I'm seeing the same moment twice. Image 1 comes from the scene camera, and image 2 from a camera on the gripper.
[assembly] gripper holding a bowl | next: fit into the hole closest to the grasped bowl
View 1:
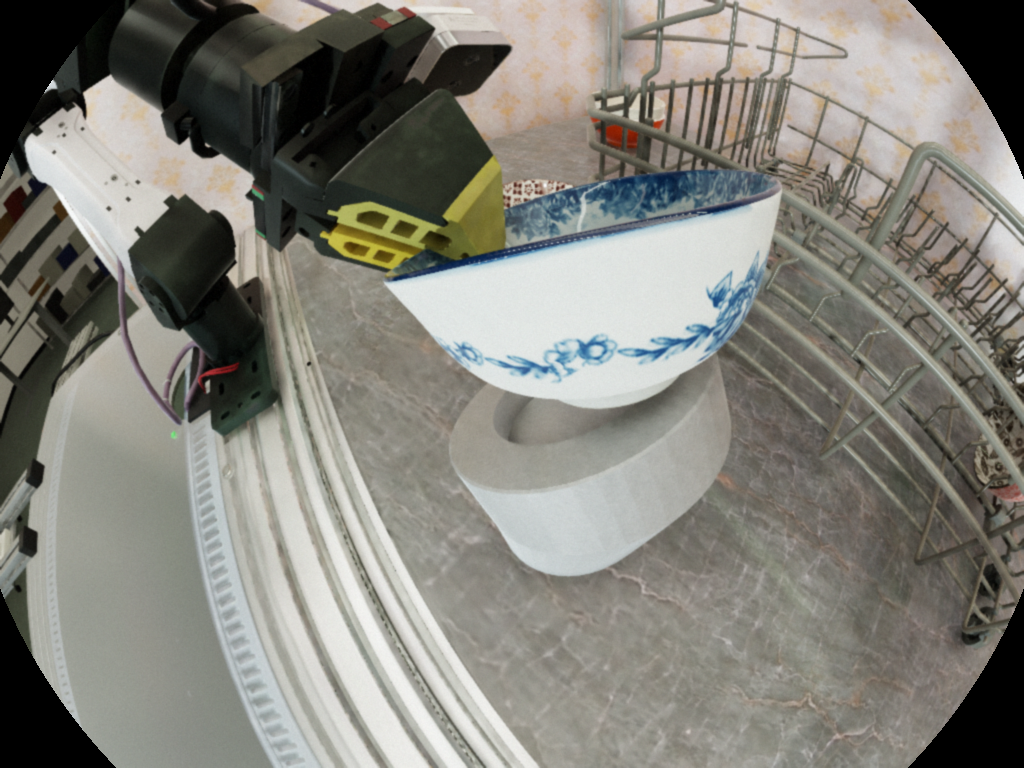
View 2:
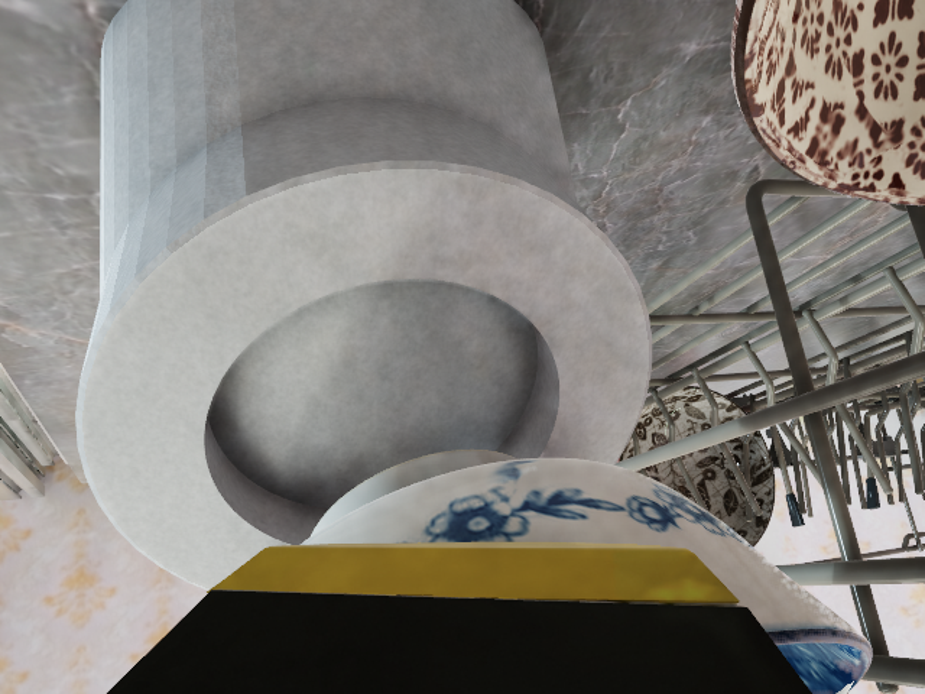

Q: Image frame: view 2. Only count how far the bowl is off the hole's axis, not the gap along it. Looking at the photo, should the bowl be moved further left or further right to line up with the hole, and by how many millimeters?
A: Further left, 1.5 mm
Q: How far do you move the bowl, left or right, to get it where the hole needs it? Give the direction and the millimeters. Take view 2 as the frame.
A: 1.5 mm left
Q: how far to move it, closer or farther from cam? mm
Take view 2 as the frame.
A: closer, 21.2 mm
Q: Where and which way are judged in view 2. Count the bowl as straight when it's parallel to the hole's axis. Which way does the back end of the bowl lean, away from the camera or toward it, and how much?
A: Away from the camera, 9 degrees.
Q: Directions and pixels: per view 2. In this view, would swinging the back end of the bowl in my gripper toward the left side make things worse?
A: No
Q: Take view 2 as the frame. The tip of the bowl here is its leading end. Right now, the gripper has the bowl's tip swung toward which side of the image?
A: Left
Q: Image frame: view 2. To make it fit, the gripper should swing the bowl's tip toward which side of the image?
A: Right
